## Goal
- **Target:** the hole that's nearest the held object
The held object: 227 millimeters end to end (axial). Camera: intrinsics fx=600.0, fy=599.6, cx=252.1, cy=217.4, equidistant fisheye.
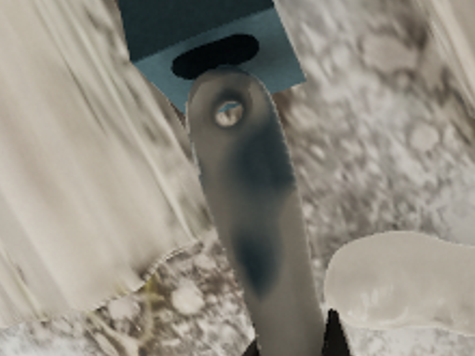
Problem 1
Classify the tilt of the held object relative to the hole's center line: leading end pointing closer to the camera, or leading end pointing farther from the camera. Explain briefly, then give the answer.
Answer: If it were straight, the held object would be seen about 61° from end-on
It's seen about 65° from end-on
Its rear end leans 65 - 61 = 4° farther from the camera, so its leading end points closer to the camera
Answer: Closer
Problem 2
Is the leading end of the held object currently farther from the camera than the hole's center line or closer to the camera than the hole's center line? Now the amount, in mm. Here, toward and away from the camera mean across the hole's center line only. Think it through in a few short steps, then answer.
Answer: Leading end at [217, 70], hole at [215, 57]
Gap along the axis ≈ 3.0 mm
Pushed straight in, it lands at [214, 61]
Its miss has a component of 3.9 px farther from the camera
Scale that way ≈ 1.75 px/mm
Offset = 3.9 / 1.75 = 2.2 mm
Answer: Farther, 2.2 mm
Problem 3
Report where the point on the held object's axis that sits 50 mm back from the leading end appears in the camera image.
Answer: [266, 237]
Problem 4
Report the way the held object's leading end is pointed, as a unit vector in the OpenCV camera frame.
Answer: [-0.28, -0.94, 0.18]
